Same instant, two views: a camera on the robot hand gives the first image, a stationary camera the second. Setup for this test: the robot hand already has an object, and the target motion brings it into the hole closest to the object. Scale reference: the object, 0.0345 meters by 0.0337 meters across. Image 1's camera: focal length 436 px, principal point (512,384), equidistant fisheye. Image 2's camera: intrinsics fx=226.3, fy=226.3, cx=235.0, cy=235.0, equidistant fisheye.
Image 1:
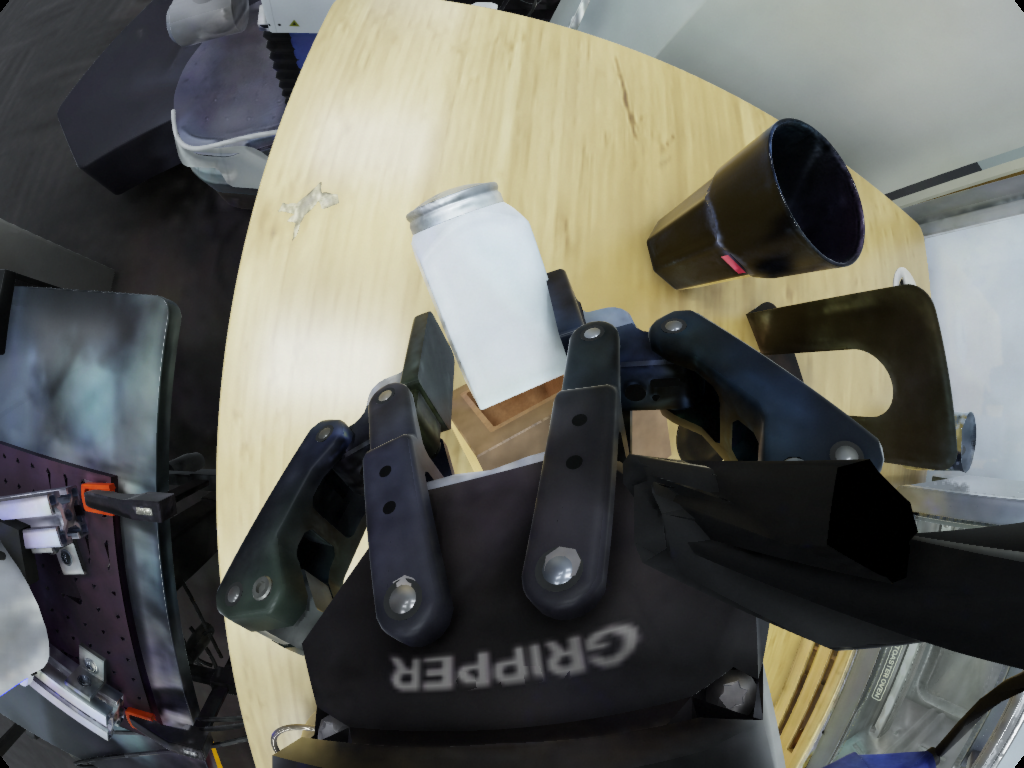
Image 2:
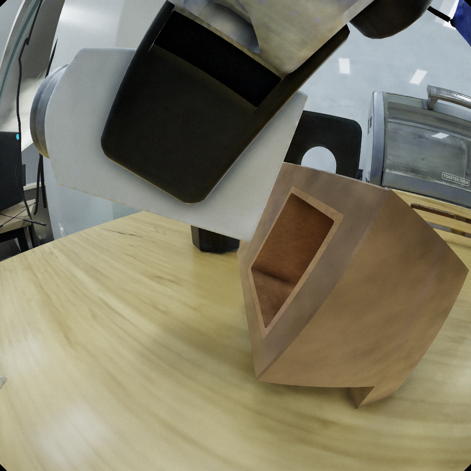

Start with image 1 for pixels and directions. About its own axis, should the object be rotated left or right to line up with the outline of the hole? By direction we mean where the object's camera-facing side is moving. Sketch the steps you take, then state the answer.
Across its leading end, its midline runs from (472,394) to (560,357)
Matched to the hole, that would run from (473,396) to (558,355)
So it's rolled about 7° left
So: Right
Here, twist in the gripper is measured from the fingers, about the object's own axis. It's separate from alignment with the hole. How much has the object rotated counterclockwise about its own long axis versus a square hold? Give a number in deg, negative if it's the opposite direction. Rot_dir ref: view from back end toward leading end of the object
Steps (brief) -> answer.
Across its leading end, its midline runs from (472,394) to (560,357)
Square in the fingers, that would run from (471,389) to (563,361)
So it's rolled about 18° counterclockwise
So: +18
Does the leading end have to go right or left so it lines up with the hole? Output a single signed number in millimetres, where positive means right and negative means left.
-1.9
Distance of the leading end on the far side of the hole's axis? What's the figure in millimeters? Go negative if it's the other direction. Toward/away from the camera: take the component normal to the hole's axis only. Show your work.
Image 1: leading end at (516,375), hole at (516,388)
Image 2: leading end at (268,160), hole at (281,251)
Let g be the gap along the axis, d the offset away from image 1's camera, and s the offset to the right in image 1
s ≈ 1.9 mm
In image 1 it looks 4.3 mm out along the axis: 0.88 g + 0.48 d = 4.3
In image 2 it looks -21.2 mm across the axis (down is positive): 0.85 d - 0.53 s = -21.2
Solving: g = 17.8 mm, d = -23.8 mm
So: -23.8
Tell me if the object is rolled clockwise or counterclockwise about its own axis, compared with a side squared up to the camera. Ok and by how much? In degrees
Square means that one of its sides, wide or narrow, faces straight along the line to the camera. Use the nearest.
Counterclockwise, 9°
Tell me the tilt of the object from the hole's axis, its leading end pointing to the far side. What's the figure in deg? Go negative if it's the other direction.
-7
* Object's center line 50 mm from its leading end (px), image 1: (466,241)
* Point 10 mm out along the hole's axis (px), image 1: (509,368)
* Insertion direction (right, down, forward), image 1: [0.32, 0.82, 0.47]
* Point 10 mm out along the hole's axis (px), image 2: (254,240)
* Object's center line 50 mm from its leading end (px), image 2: (101,115)
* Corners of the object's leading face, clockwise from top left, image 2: (278,107), (310,93), (250,244), (245,197)
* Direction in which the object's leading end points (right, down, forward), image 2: [0.95, 0.29, 0.14]
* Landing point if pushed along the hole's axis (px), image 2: (322,189)
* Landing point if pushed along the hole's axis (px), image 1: (531,415)
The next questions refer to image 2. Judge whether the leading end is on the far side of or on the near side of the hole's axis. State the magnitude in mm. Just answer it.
Near side, 7.4 mm
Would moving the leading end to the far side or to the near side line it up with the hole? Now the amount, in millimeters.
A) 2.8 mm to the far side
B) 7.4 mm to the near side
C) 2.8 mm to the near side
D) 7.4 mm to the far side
D
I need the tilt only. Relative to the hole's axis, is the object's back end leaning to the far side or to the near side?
Far side
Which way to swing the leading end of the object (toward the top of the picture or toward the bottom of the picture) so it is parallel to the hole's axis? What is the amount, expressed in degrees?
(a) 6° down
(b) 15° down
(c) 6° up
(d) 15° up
a
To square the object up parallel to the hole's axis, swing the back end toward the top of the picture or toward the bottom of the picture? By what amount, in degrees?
Up, 6°
